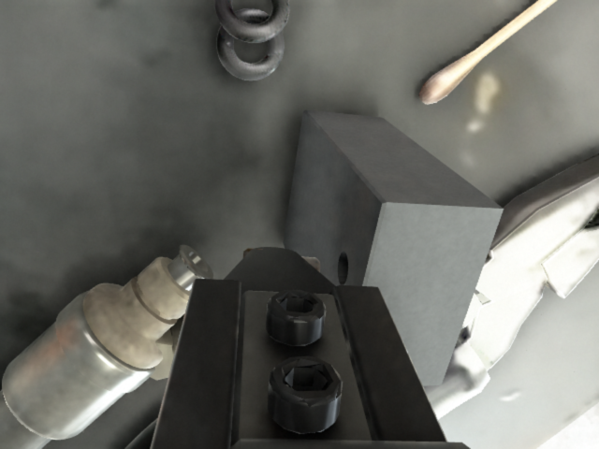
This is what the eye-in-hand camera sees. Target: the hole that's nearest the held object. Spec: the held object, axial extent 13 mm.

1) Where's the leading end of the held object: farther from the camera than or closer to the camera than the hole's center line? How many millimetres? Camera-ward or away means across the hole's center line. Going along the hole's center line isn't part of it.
4.0 mm farther
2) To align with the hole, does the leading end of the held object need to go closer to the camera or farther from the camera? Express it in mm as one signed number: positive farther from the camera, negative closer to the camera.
-4.0
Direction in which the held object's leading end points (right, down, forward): [1.00, 0.04, 0.05]
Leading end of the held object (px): (319, 269)
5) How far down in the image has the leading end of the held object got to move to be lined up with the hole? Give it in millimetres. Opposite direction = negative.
-0.2
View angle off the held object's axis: 84°
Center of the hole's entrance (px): (342, 268)
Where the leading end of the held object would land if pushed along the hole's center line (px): (335, 269)
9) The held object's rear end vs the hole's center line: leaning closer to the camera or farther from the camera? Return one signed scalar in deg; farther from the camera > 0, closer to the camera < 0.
12
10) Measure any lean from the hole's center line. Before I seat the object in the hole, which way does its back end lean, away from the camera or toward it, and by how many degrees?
Away from the camera, by 12 degrees.
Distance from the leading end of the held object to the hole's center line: 4.0 mm
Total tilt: 12°
